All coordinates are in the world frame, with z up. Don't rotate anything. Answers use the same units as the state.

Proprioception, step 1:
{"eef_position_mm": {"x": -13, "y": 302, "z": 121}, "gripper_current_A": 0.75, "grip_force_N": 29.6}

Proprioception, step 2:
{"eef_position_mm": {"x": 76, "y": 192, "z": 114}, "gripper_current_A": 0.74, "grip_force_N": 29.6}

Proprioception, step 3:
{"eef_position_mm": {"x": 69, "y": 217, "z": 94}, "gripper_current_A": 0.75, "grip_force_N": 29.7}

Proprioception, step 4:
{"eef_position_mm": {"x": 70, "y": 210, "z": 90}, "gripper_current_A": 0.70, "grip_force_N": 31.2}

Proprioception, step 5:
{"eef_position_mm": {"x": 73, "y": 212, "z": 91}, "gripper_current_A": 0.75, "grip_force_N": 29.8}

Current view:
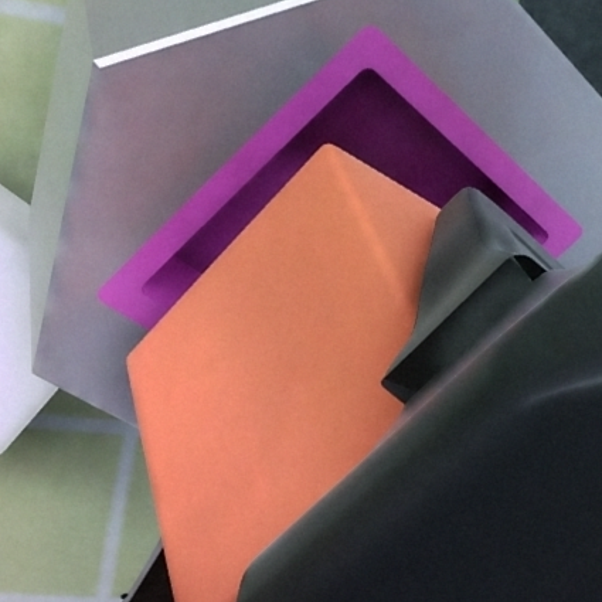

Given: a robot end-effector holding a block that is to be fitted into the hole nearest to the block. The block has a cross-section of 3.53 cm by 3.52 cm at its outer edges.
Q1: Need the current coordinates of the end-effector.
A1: {"x": 73, "y": 212, "z": 91}
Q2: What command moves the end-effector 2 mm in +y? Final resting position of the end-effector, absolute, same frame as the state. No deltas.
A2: {"x": 73, "y": 214, "z": 91}
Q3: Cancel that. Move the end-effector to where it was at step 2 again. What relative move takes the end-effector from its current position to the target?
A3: {"x": 3, "y": -20, "z": 23}
